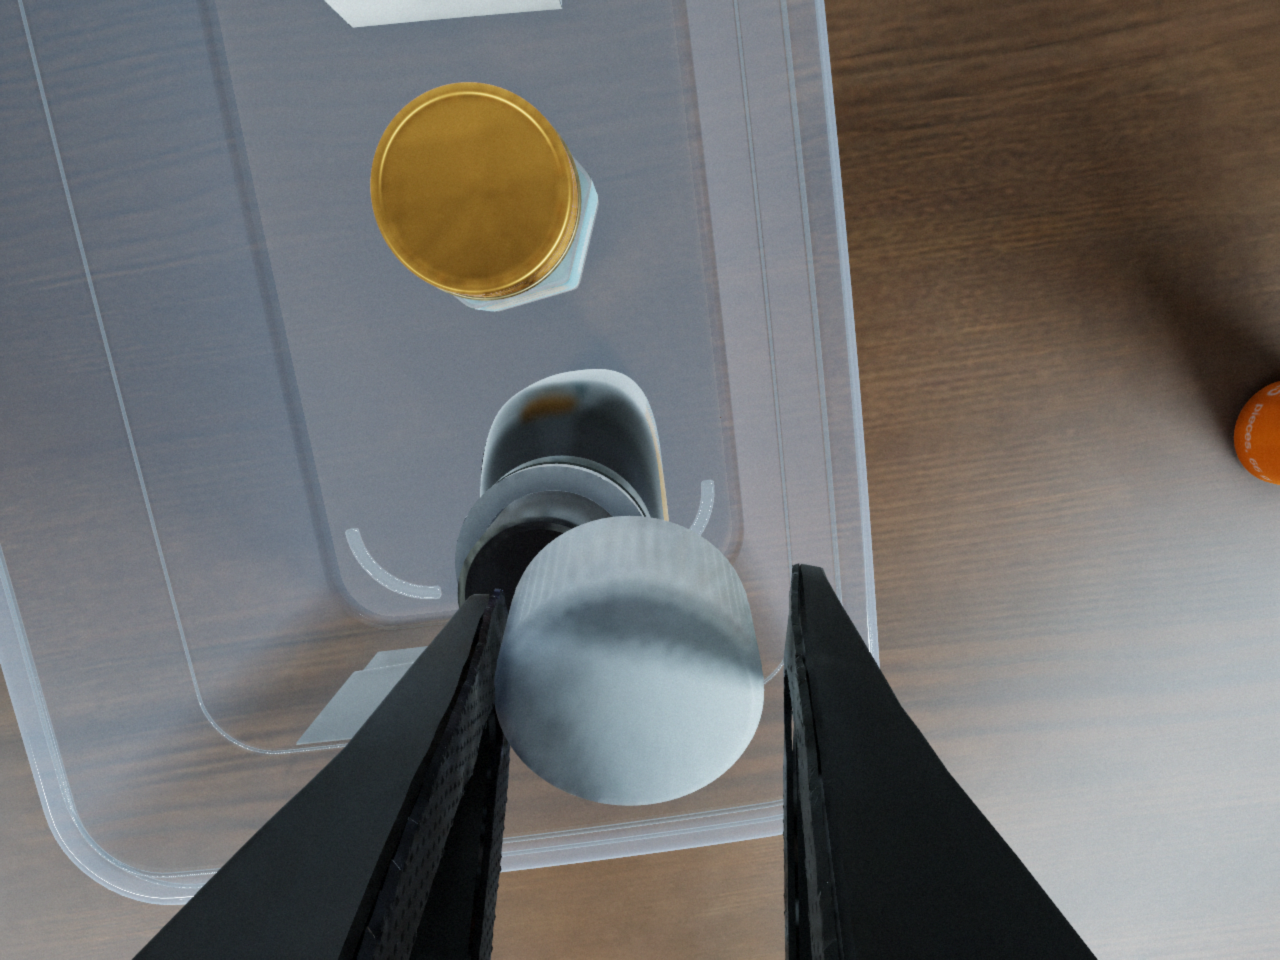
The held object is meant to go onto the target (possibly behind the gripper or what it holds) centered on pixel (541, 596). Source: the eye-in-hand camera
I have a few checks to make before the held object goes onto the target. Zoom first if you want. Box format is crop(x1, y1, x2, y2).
crop(320, 290, 990, 960)
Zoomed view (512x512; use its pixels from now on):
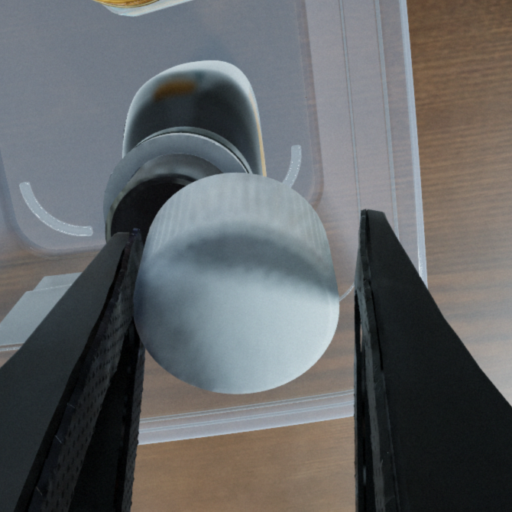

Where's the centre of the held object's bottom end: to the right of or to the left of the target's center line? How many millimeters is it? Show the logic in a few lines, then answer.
Leading end at (237, 255), target at (169, 234)
Gap along the axis ≈ 4.0 mm
Pushed straight on, it lands at (237, 247)
Its miss has a component of 69.5 px right
Scale that way ≈ 5.87 px/mm
Offset = 69.5 / 5.87 = 11.8 mm
Answer: Right, 11.8 mm

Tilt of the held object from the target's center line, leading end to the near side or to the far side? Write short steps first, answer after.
Leading end at (237, 255)
10 mm back along its center line: (236, 290)
If it were straight, that would be at (235, 277)
The difference has a component of 12.9 px to the far side
At about 6.36 px/mm, that's 12.9 / 6.36 = 2.0 mm
Its rear end leans asin(2.0 / 10) = 12° that way, so its leading end points to the near side
Answer: Near side

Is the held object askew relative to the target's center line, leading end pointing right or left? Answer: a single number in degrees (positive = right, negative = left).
-4

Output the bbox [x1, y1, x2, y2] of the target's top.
[104, 171, 233, 295]

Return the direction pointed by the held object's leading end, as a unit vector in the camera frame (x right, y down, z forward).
[0.00, -0.38, 0.93]

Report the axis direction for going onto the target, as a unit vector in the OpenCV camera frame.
[0.02, -0.17, 0.99]
